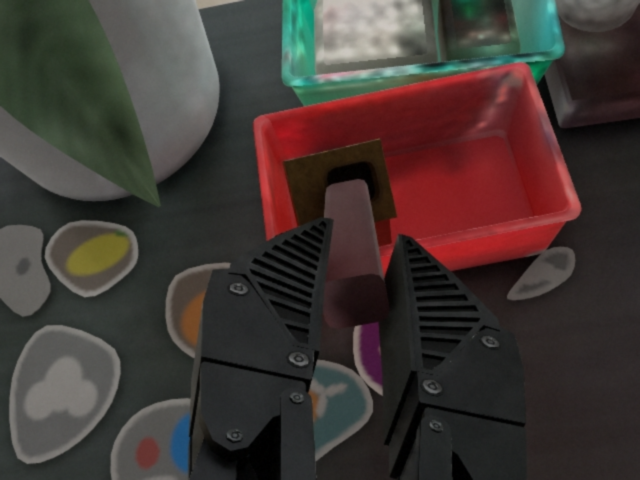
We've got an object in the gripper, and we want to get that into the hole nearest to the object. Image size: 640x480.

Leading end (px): (348, 197)
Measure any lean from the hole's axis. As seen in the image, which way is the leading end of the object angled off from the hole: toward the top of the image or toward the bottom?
top
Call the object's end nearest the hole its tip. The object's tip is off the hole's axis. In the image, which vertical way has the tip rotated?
Up
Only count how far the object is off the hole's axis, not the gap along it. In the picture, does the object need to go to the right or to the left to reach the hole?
It needs to go to the right.
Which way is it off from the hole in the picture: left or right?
Left
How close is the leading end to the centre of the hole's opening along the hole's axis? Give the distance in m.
Hard to tell when looking along the axis: probably 0.0000 to 0.0190 m. A look from the side would settle it.
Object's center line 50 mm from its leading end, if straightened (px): (367, 202)
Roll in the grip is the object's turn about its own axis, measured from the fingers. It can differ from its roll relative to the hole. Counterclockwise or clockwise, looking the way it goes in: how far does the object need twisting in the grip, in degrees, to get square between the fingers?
clockwise, 24 degrees
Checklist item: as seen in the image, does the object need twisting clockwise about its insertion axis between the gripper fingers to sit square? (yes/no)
Yes
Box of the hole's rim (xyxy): [327, 161, 379, 209]
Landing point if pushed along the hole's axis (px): (346, 197)
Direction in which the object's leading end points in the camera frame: [0.03, -0.34, 0.94]
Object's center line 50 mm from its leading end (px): (350, 233)
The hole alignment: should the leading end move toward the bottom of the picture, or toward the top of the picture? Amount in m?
Up, 0.0059 m
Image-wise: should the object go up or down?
Up
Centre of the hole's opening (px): (353, 185)
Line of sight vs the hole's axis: 9 degrees
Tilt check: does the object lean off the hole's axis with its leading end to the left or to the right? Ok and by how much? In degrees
Right, 7 degrees
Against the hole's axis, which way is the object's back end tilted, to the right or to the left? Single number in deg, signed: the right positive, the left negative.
-7
